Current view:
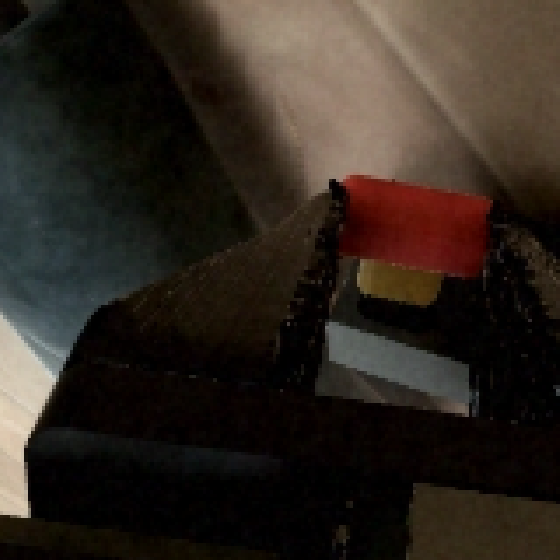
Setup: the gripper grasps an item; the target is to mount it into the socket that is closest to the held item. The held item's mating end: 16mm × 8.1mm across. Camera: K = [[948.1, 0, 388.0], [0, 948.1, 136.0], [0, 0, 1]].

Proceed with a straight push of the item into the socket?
No. Swing the item's tail end 6° left and 5° to the far side, pivoting on its leading end. Roll it 12° clockwise, as seen from its tail end. Shift the item 2 mm to the far side. Then guide it straight in.

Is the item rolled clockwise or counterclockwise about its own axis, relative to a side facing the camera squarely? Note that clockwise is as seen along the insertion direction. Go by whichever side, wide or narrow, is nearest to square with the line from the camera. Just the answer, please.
counterclockwise

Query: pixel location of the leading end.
(397, 287)

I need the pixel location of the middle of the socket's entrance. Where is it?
(397, 307)

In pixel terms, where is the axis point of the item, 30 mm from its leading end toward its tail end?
(417, 207)

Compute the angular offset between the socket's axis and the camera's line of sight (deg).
32°

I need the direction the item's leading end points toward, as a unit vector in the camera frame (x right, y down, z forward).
[-0.11, 0.59, 0.80]

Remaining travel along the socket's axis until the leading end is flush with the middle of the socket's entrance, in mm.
11 mm

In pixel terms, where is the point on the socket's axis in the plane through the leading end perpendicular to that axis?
(398, 279)

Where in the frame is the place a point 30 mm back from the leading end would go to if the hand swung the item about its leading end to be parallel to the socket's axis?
(399, 194)
